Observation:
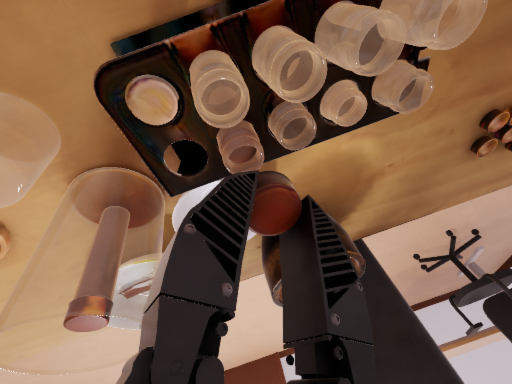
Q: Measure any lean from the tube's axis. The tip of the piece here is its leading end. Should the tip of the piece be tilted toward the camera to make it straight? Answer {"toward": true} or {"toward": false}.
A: {"toward": true}

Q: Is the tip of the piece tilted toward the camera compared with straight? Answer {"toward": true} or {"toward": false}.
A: {"toward": false}

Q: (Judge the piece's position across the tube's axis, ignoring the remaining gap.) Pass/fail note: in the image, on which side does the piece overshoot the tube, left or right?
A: Right

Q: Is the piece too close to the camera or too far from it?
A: Too far

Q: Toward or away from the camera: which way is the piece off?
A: Away from the camera

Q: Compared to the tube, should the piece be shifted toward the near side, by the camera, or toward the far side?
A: Toward the near side, 1.7 mm.
